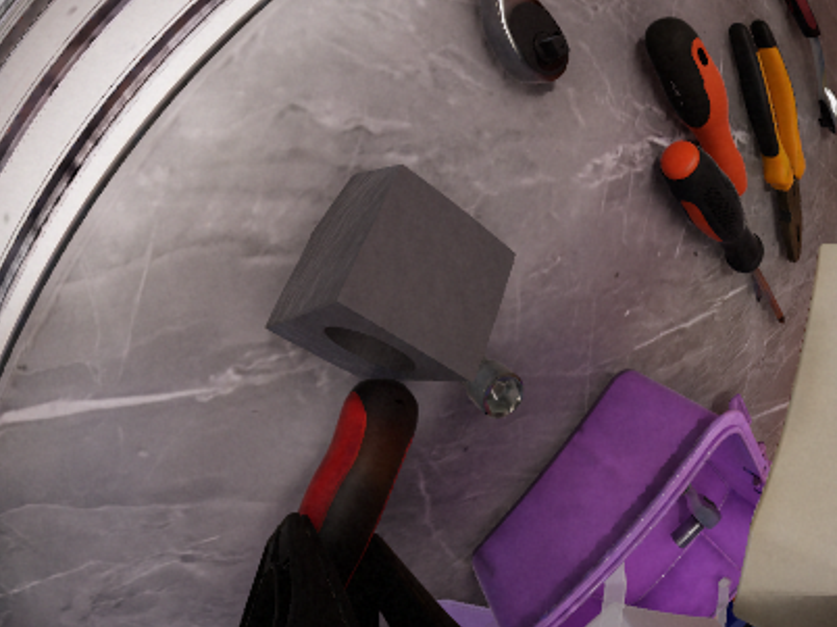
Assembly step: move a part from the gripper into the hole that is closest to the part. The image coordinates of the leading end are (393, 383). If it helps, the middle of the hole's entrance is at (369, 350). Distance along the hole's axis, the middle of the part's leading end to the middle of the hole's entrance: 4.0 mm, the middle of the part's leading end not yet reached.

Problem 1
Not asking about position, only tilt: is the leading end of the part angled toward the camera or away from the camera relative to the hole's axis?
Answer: Away
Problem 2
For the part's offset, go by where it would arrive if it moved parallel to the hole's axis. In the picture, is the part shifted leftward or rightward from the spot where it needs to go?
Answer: It's shifted rightward.
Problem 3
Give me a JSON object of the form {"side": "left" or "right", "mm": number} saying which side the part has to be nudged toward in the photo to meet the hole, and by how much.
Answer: {"side": "left", "mm": 8.8}
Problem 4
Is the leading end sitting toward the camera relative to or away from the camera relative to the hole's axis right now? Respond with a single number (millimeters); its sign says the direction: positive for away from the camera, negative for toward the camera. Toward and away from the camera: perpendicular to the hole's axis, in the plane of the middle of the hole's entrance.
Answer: 7.2
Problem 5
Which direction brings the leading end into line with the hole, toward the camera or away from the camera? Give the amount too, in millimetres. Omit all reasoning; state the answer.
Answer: Toward, 7.2 mm
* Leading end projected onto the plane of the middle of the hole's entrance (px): (398, 369)
